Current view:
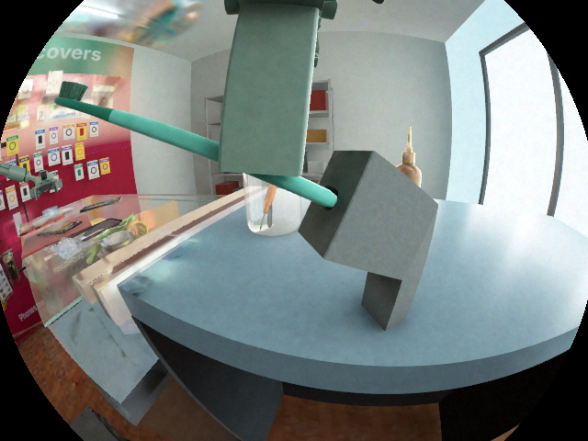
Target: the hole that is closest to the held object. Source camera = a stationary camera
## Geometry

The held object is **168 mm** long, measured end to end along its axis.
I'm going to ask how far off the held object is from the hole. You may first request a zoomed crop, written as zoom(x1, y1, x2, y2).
zoom(230, 130, 380, 280)
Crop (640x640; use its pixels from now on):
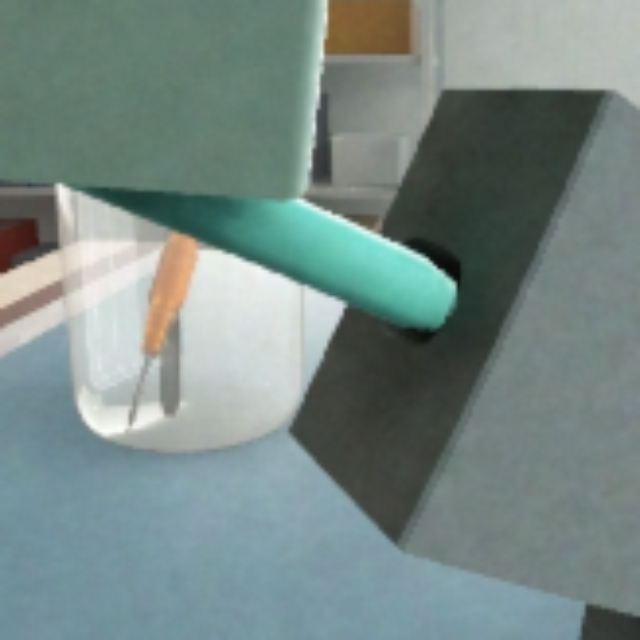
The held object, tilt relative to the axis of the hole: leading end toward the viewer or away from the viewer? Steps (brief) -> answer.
If it were straight, the held object would be seen about 58° from end-on
It's seen about 74° from end-on
Its rear end leans 74 - 58 = 16° away from the viewer, so its leading end points toward the viewer
Answer: toward
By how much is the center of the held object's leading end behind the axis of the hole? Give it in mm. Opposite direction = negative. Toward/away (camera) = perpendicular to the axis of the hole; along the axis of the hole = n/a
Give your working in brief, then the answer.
Leading end at (448, 308), hole at (414, 290)
Gap along the axis ≈ 0.9 mm
Pushed straight in, it lands at (456, 312)
Its miss has a component of 47.7 px toward the viewer
Scale that way ≈ 5.85 px/mm
Offset = 47.7 / 5.85 = 8.2 mm
Answer: -8.2
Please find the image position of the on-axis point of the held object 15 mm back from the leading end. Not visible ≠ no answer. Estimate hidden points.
(284, 233)
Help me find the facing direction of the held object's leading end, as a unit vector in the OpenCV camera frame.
[0.91, 0.38, 0.14]
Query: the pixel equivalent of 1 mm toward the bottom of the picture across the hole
10.8
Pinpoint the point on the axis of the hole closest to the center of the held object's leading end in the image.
(406, 286)
